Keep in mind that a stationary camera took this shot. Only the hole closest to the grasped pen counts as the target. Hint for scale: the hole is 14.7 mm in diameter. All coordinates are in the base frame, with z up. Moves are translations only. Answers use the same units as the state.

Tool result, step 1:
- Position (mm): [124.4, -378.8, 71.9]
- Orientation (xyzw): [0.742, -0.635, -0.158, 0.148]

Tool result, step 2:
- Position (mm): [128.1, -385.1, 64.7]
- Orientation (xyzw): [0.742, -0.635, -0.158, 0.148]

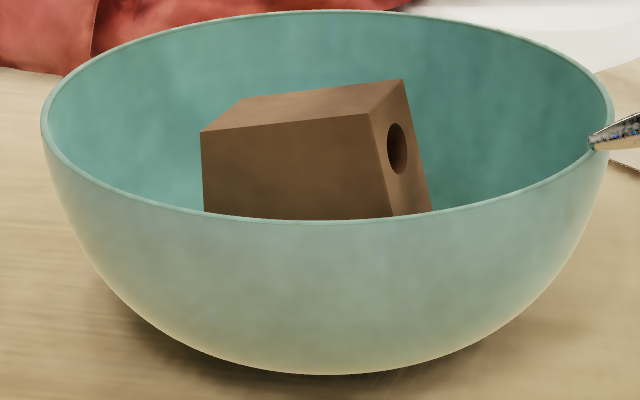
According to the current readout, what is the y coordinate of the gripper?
-385.1

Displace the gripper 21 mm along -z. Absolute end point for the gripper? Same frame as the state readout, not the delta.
[128.1, -385.1, 43.7]

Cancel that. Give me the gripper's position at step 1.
[124.4, -378.8, 71.9]

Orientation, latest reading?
[0.742, -0.635, -0.158, 0.148]
